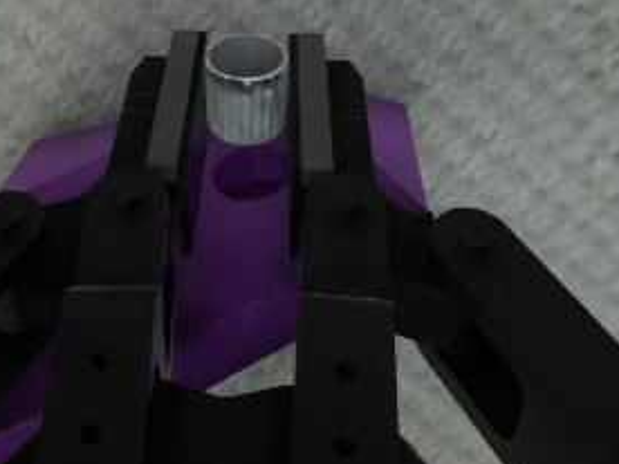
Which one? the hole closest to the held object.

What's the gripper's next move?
Tilt the held object's rear end 10 degrees left and 2 degrees away from the camera, pivoting on its leading end. Shift the held object 1 mm left and 5 mm away from the camera. Then guide it straight in.
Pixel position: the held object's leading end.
(246, 122)
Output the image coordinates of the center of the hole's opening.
(252, 171)
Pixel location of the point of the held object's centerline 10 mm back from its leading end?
(246, 80)
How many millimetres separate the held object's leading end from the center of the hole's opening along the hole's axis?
16 mm
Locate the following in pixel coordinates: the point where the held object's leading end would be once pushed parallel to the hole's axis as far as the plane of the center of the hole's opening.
(260, 185)
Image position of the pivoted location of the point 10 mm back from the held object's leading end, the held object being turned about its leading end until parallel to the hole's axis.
(237, 81)
